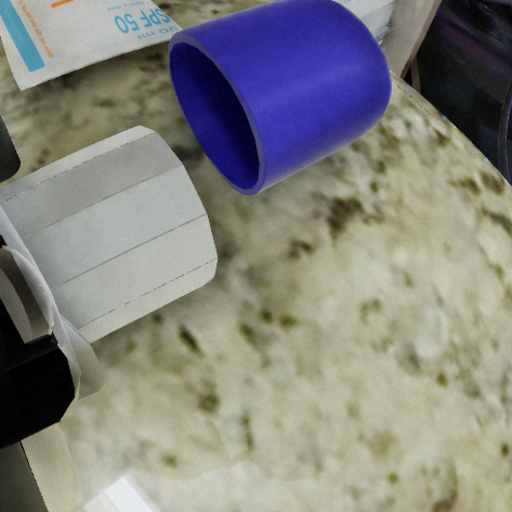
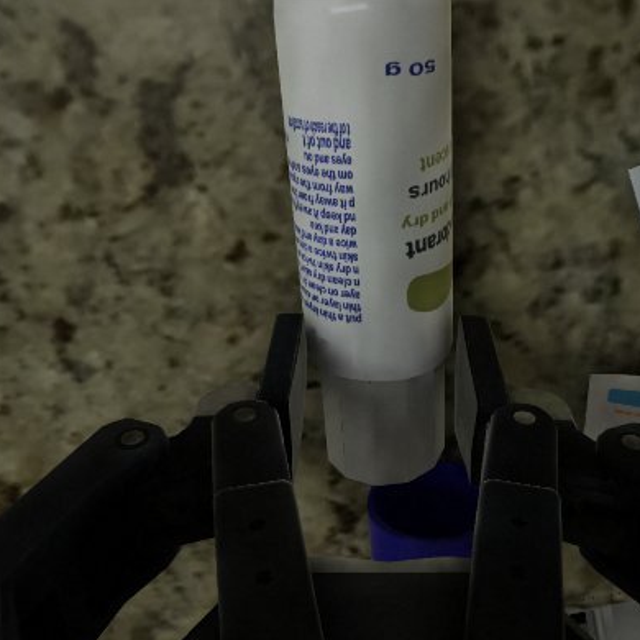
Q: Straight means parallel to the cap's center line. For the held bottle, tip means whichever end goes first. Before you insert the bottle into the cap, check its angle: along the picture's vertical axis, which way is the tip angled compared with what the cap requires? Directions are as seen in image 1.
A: Down
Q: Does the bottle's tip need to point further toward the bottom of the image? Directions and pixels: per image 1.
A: No
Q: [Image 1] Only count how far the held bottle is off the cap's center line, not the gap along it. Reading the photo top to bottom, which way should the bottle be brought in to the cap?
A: Toward the top
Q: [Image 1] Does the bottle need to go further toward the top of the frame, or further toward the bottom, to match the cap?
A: Further toward the top
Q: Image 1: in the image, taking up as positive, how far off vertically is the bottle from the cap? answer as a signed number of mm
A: -12.2 mm
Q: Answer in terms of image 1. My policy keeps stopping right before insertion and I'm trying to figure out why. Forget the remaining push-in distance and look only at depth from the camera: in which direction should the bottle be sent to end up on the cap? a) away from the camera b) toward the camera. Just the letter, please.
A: a
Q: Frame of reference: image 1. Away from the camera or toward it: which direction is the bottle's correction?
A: Away from the camera.
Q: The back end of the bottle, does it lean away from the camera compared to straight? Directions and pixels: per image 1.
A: No
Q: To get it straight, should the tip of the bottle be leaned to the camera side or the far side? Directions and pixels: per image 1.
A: Lean it 6.6° to the camera side.
